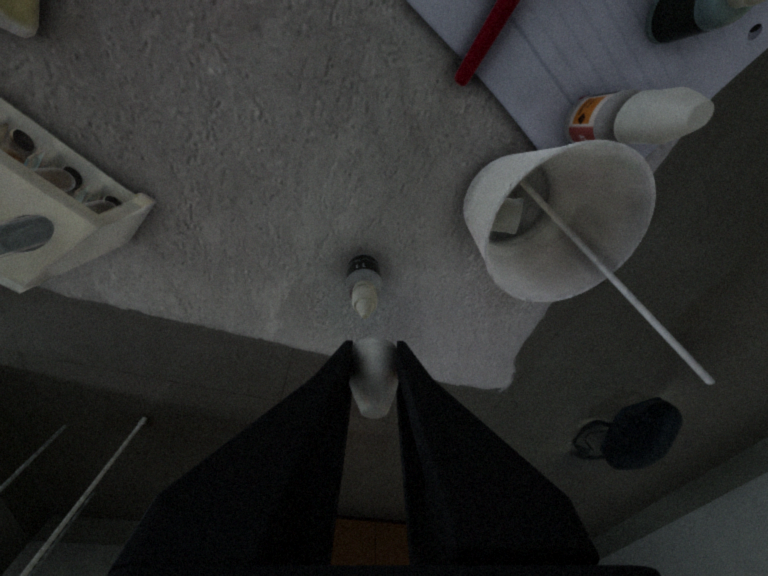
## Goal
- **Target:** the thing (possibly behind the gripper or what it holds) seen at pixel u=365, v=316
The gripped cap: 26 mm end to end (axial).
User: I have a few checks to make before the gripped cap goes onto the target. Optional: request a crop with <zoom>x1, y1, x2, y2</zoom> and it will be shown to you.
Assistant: <zoom>290, 270, 430, 410</zoom>
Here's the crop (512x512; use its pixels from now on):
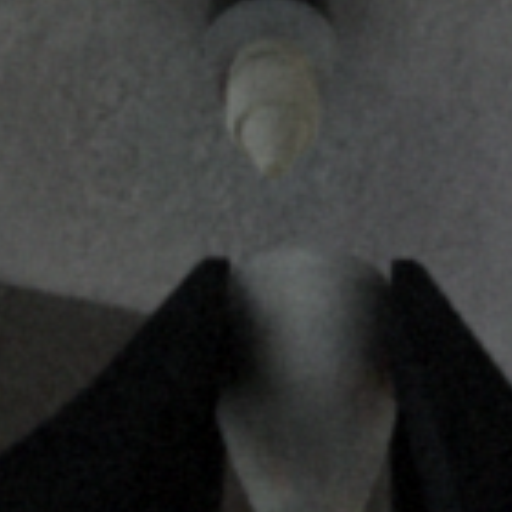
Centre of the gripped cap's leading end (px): (306, 296)
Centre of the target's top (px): (275, 170)
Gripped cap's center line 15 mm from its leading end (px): (307, 421)
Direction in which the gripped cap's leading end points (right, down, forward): [-0.04, -0.68, 0.73]
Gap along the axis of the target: 24.8 mm
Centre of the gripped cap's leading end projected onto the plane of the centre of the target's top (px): (302, 167)
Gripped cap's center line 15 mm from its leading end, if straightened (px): (308, 401)

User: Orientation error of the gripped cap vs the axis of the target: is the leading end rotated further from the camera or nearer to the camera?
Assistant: Nearer

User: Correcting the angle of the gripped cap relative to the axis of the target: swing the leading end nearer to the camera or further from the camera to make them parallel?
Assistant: Further

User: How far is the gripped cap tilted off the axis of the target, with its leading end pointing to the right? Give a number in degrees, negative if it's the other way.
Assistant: 0.4

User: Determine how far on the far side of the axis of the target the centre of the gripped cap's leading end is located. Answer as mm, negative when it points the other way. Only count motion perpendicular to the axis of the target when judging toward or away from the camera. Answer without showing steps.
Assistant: -0.4
